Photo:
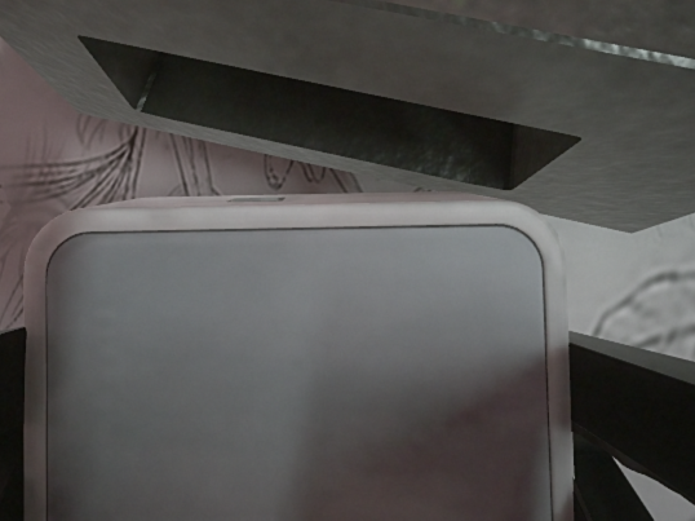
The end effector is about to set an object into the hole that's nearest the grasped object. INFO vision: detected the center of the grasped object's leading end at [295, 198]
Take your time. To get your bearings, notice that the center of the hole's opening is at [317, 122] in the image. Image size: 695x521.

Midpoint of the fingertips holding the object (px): [299, 360]
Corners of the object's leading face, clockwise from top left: [46, 209], [121, 197], [477, 190], [539, 199]
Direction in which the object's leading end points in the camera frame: [-0.02, -1.00, 0.04]
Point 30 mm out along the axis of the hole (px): [265, 327]
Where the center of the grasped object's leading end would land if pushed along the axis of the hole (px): [314, 125]
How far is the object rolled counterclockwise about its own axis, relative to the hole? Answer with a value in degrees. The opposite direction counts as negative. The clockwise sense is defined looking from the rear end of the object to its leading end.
-1
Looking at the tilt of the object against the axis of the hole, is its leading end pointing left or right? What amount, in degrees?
Left, 15 degrees
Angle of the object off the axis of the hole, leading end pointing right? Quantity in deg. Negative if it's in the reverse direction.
-15
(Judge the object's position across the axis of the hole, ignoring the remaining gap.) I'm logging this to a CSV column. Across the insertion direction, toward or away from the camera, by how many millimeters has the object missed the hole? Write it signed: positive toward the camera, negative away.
-1.6
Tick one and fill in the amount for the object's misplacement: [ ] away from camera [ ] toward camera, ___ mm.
Away from camera, 1.6 mm
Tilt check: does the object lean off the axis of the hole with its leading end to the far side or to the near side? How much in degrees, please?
Near side, 20 degrees
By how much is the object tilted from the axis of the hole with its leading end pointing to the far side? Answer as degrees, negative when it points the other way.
-20
